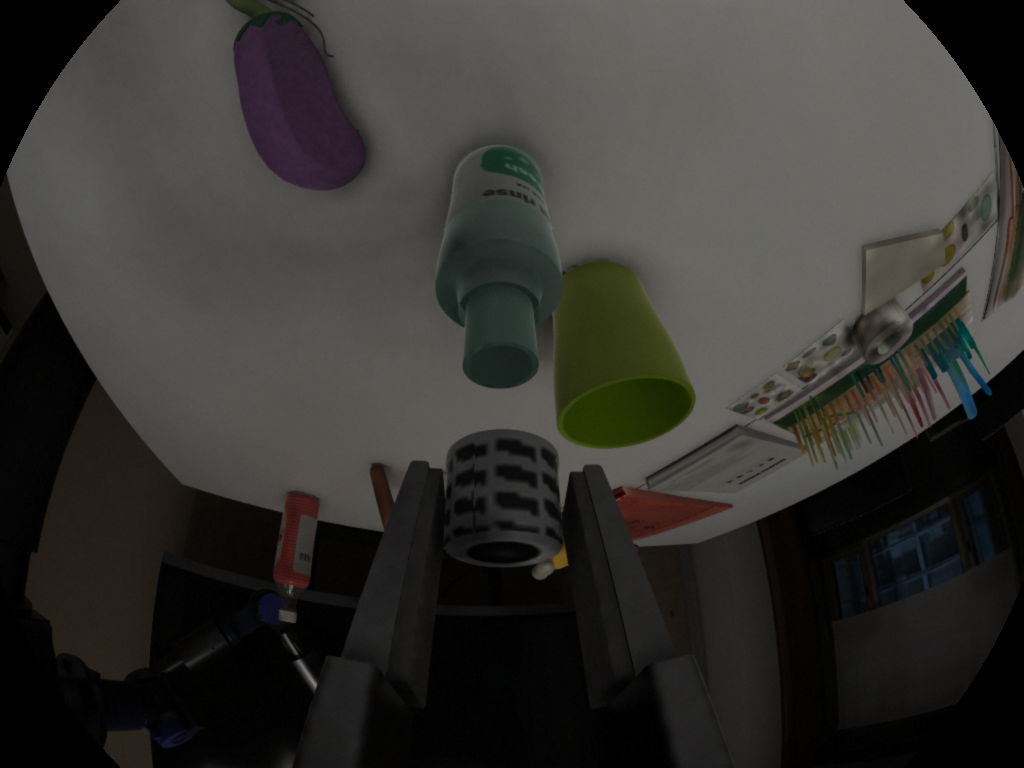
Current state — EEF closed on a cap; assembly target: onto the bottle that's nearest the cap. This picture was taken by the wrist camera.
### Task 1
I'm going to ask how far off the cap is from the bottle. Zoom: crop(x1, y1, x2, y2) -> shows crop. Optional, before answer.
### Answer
crop(340, 340, 650, 650)
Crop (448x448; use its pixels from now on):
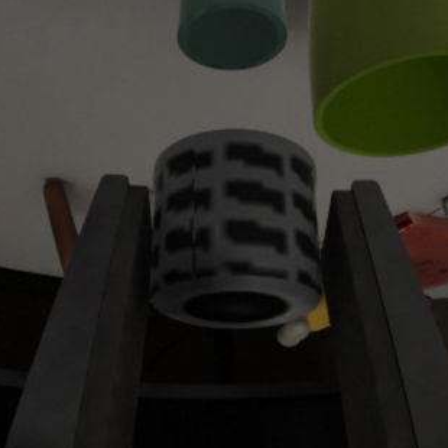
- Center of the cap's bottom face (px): (235, 176)
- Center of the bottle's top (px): (232, 39)
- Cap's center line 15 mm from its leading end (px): (235, 258)
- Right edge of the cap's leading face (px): (315, 175)
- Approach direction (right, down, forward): [-0.03, -0.82, 0.58]
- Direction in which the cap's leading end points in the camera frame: [-0.02, -0.72, 0.69]
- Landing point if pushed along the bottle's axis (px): (232, 60)

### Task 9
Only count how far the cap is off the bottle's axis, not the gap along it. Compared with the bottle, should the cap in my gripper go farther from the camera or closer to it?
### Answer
It should go closer to the camera.

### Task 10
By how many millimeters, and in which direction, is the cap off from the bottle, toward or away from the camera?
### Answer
7 mm away from the camera

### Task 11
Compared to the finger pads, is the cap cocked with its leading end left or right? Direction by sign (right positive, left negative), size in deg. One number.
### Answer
-0.5

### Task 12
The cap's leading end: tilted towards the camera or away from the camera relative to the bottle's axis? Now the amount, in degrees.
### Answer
8.3° away

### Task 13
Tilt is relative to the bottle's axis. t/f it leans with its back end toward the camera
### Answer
true
